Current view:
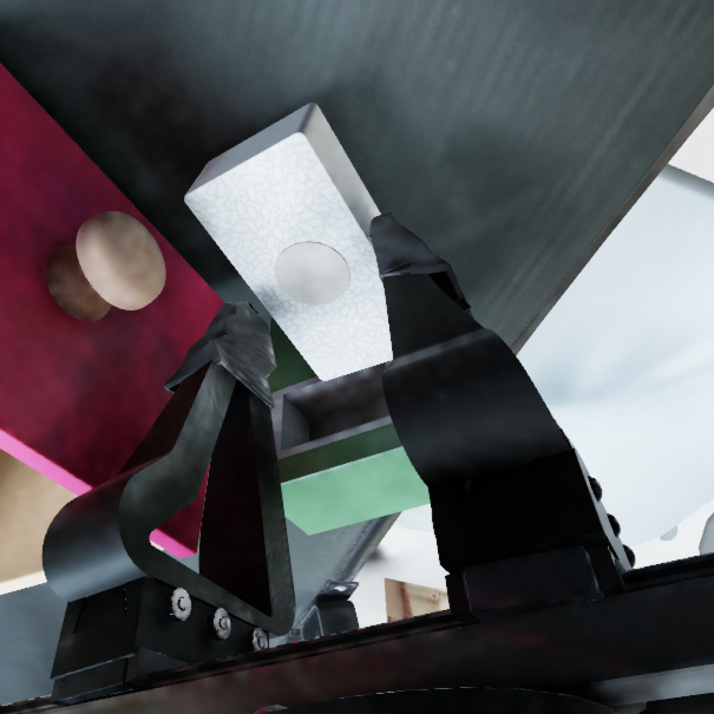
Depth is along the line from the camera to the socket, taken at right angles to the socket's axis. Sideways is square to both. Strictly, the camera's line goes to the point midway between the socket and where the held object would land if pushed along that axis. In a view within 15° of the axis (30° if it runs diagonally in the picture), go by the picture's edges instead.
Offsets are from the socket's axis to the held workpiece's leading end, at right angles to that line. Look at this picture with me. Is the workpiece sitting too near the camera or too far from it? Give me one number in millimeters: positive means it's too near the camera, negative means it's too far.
-2 mm
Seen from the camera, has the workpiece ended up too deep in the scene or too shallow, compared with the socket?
Too deep
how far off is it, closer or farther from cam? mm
farther, 2 mm
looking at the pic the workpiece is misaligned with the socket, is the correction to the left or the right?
to the left
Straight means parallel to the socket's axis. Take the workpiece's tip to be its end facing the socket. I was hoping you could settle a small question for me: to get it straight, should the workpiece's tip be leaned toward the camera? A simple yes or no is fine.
No
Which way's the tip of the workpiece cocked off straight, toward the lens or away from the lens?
Toward
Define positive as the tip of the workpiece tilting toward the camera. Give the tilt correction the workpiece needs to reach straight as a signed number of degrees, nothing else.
-8
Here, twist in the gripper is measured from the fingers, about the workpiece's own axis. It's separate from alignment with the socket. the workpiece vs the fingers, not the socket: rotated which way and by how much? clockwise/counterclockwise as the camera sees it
clockwise, 6°
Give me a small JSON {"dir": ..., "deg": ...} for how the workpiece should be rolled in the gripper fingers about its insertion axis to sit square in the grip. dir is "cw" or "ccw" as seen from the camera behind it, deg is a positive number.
{"dir": "ccw", "deg": 6}
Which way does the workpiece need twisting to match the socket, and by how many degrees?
Counterclockwise, 5°
